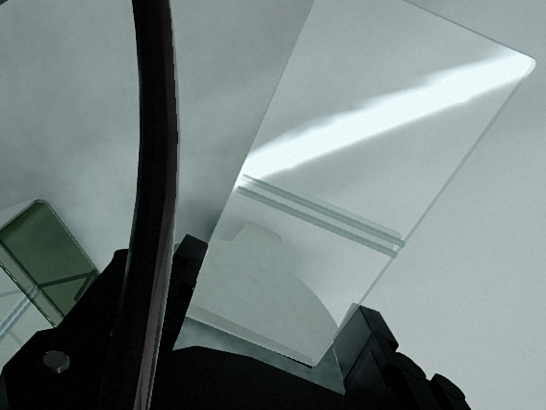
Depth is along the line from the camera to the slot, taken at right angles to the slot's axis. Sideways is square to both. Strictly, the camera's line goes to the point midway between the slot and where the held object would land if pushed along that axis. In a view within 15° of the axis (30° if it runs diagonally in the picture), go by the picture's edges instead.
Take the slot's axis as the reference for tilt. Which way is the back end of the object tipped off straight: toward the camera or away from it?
The back end is tipped away from the camera.

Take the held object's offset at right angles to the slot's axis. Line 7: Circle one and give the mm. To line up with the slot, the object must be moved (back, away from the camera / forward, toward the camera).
Back, away from the camera, 5.2 mm

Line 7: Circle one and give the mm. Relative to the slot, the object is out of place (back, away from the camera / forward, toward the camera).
Forward, toward the camera, 5.2 mm

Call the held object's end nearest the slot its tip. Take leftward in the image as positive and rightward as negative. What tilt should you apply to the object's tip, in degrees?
7°
